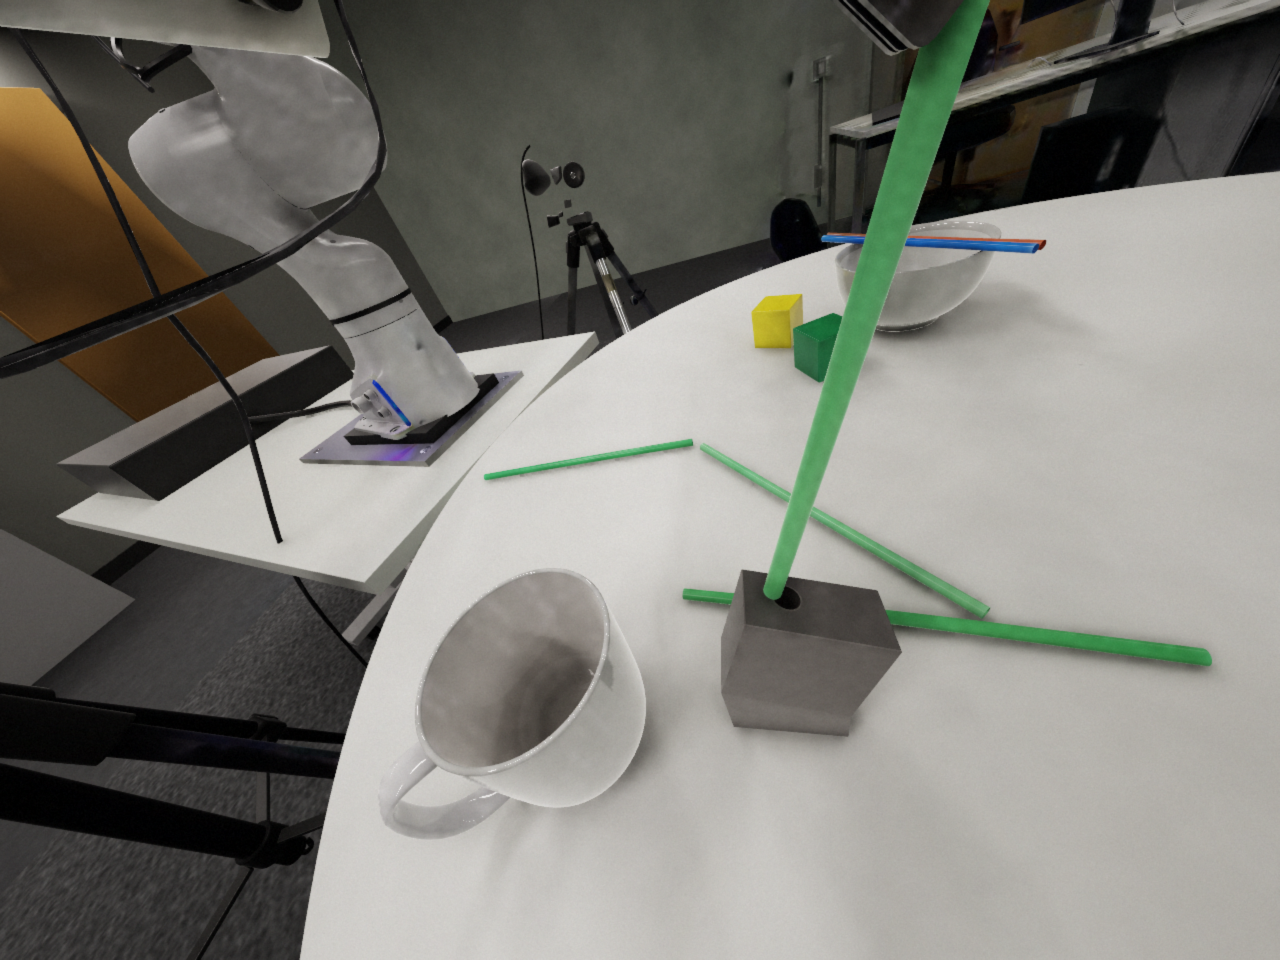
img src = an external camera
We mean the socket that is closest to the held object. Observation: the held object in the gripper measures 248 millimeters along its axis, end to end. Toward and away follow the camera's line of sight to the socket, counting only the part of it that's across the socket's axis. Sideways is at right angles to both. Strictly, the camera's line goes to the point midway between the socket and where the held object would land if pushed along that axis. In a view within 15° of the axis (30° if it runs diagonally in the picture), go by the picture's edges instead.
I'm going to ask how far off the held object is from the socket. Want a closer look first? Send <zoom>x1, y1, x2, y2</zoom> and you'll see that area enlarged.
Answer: <zoom>720, 530, 820, 630</zoom>
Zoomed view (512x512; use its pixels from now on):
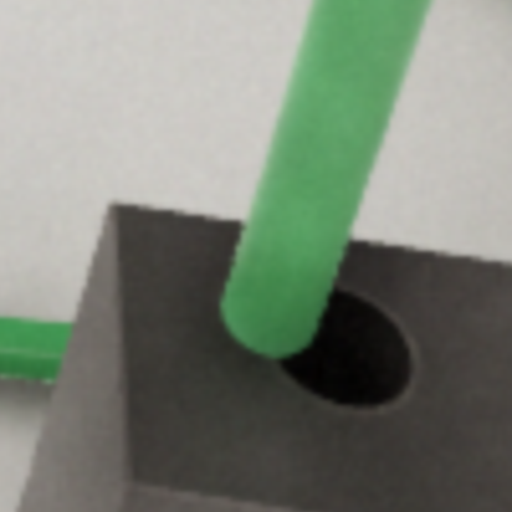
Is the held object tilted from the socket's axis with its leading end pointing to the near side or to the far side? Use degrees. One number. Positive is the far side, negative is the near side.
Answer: 8
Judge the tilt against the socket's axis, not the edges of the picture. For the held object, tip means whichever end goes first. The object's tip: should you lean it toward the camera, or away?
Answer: toward
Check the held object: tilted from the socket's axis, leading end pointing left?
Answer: no
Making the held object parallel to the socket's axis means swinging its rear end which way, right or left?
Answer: right
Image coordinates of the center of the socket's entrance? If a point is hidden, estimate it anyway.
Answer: (339, 345)
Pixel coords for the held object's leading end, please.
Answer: (269, 314)
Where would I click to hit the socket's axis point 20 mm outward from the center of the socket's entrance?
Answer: (408, 181)
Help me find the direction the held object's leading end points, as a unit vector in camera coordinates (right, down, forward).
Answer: [0.05, 0.74, 0.67]
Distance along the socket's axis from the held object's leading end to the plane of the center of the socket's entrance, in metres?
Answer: 0.001 m
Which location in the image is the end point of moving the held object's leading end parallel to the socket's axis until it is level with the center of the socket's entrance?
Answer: (264, 326)
